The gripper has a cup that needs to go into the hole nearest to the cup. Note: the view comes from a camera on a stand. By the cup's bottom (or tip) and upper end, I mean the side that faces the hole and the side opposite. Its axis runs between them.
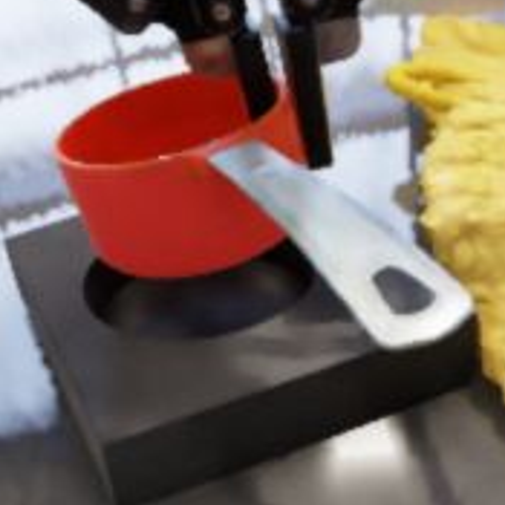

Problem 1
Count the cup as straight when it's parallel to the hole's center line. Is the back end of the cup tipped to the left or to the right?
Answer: left
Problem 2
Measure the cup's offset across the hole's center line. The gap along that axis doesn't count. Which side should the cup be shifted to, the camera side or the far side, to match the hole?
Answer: The camera side, 7.1 mm.
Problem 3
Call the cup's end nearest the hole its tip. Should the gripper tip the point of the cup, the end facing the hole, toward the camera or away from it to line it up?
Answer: Away from it
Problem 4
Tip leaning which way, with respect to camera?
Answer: Toward the camera.
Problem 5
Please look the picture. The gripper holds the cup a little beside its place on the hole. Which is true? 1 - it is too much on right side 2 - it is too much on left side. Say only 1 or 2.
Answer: 1
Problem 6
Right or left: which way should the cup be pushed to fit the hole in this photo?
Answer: It should be pushed to the left.
